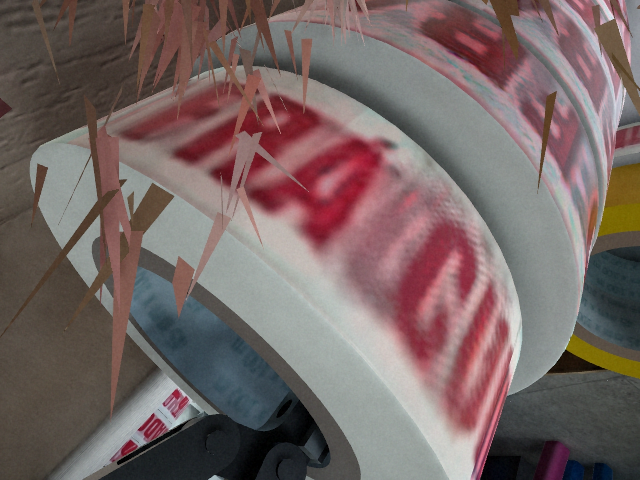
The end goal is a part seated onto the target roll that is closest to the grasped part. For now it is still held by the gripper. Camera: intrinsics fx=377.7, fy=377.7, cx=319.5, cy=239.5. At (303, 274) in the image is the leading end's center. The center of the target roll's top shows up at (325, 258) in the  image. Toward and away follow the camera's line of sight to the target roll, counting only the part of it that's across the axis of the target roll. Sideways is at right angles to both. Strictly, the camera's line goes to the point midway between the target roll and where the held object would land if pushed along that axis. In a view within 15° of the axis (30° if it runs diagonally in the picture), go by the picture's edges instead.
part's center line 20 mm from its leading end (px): (266, 315)
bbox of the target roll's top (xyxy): [170, 21, 578, 404]
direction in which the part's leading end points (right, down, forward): [0.56, -0.59, 0.58]
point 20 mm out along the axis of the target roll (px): (290, 297)
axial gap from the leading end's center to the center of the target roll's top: 7 mm
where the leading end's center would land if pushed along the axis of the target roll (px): (314, 262)
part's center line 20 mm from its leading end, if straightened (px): (266, 314)
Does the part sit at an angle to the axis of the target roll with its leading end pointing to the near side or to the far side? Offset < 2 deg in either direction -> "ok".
ok
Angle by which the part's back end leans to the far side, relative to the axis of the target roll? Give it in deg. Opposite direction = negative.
+1
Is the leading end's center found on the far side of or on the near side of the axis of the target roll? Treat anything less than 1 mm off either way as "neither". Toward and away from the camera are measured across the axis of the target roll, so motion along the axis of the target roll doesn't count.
far side
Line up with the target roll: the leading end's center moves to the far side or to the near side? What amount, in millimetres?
near side, 6 mm
